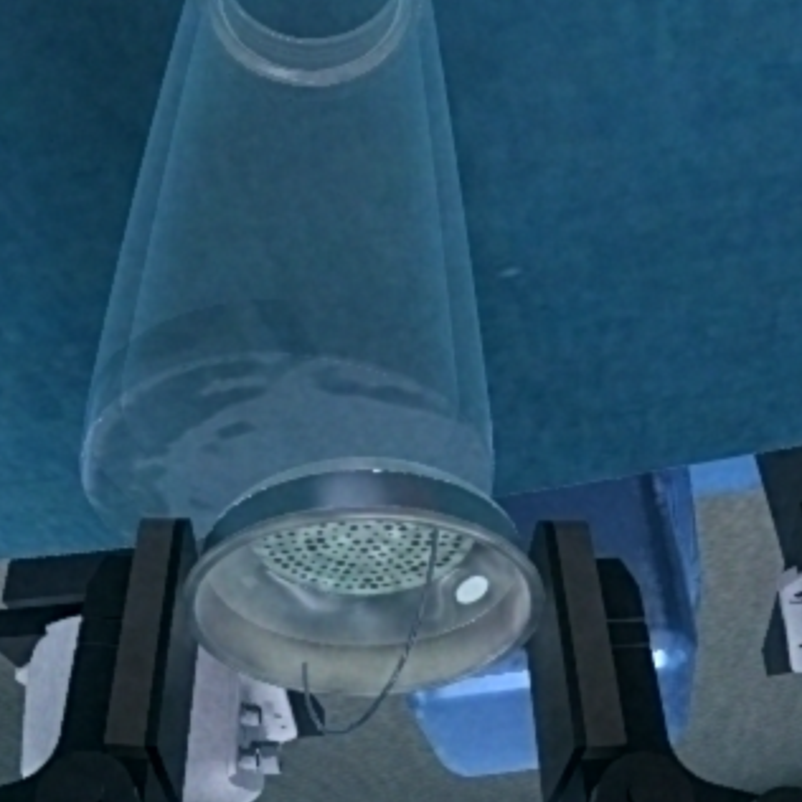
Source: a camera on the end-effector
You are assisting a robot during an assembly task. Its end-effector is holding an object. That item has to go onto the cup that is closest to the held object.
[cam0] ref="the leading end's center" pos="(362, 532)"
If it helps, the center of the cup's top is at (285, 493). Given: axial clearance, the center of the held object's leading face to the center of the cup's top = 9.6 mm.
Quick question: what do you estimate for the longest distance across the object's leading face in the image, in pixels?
263 px

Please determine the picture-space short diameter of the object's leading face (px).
151 px

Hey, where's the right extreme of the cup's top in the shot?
(493, 495)

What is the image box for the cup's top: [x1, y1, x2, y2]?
[78, 351, 493, 593]

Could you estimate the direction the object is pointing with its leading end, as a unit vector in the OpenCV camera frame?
[0.00, -0.75, 0.67]

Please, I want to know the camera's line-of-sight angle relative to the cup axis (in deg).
55.7 deg

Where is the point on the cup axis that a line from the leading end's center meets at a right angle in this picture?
(283, 544)

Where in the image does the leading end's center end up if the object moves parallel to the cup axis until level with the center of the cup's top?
(361, 480)

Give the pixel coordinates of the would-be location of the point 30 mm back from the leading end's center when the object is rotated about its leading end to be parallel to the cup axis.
(364, 719)

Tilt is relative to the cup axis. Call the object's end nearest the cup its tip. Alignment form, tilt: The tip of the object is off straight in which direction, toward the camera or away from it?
The tip is off straight by 3.0° away from the camera.

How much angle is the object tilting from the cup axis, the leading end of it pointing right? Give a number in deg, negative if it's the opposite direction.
0.2

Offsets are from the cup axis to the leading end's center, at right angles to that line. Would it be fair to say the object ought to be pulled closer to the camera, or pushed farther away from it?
pushed

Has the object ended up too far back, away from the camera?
No
